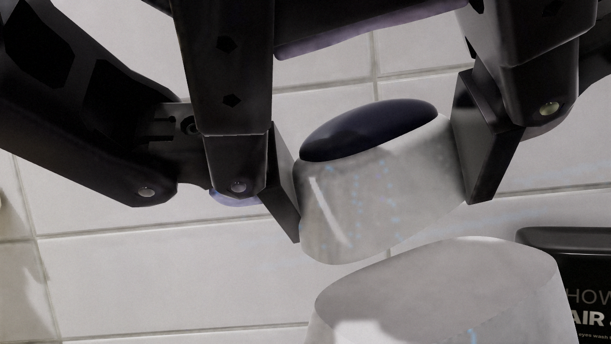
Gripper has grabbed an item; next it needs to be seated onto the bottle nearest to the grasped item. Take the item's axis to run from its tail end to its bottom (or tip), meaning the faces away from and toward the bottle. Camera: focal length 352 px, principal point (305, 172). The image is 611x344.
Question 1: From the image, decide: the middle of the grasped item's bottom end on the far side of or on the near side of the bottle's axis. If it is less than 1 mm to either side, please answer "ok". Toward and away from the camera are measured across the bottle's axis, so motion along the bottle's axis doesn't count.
Far side
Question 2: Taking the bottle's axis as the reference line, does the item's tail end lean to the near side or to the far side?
Near side
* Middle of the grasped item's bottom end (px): (388, 213)
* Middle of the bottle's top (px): (439, 277)
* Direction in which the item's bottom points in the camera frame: [0.26, 0.93, 0.27]
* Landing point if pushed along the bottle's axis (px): (389, 233)
